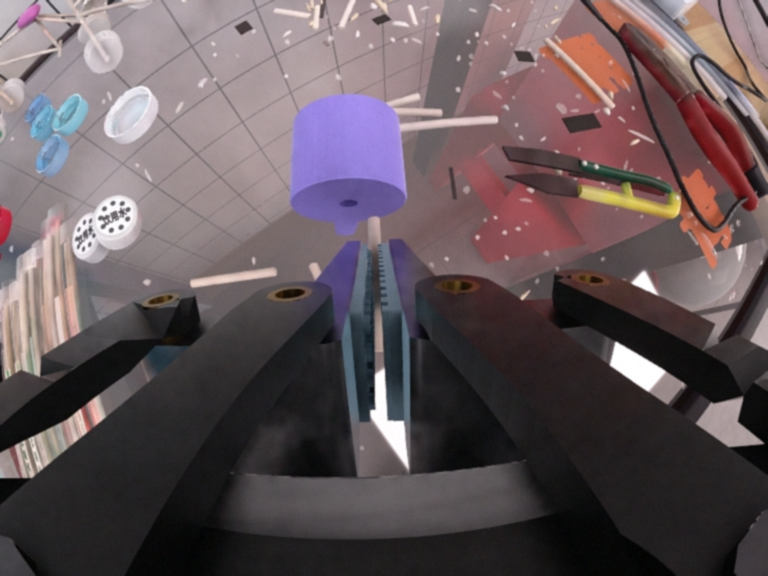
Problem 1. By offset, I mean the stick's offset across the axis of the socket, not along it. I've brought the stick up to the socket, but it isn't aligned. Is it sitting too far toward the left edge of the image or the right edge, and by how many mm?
The right edge, 8.7 mm
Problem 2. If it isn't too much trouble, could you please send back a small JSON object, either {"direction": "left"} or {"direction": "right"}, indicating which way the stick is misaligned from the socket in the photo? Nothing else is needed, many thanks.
{"direction": "right"}
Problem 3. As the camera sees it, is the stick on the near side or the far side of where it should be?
the near side
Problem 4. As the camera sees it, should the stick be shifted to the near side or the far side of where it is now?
the far side
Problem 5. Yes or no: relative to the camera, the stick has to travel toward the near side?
No
